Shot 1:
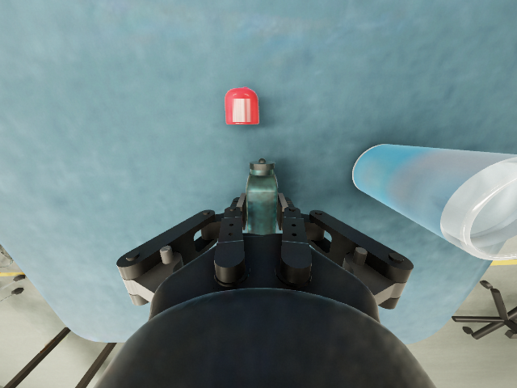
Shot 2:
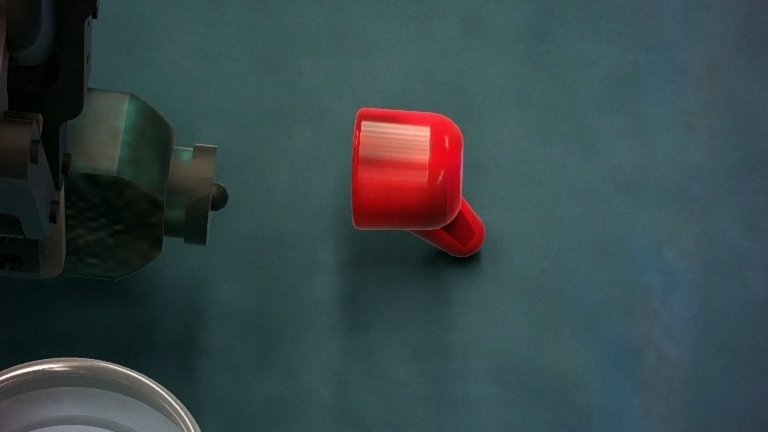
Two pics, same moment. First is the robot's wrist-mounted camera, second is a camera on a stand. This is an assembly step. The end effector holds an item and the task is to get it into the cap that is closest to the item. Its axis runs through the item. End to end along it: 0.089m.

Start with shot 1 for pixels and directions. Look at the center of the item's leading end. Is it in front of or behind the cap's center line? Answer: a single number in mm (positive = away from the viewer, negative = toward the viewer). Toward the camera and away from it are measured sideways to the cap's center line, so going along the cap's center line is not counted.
-8.7

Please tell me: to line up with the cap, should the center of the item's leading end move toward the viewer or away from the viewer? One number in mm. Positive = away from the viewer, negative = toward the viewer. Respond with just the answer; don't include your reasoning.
8.7

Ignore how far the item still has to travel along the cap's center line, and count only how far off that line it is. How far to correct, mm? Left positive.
16.1 mm

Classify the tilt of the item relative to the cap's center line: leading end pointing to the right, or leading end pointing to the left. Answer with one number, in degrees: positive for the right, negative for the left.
1

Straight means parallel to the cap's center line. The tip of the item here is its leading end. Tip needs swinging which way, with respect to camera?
Toward the camera.

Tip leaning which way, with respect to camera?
Away from the camera.
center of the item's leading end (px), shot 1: [262, 157]
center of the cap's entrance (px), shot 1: [242, 124]
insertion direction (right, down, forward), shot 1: [-0.01, -0.90, -0.43]
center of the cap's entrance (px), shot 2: [355, 168]
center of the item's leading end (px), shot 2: [228, 198]
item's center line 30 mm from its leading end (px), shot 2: [98, 184]
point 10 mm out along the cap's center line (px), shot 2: [313, 167]
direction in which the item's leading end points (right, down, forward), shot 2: [0.99, 0.11, 0.01]
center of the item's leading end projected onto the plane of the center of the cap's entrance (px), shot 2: [349, 203]
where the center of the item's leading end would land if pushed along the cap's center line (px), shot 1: [261, 124]
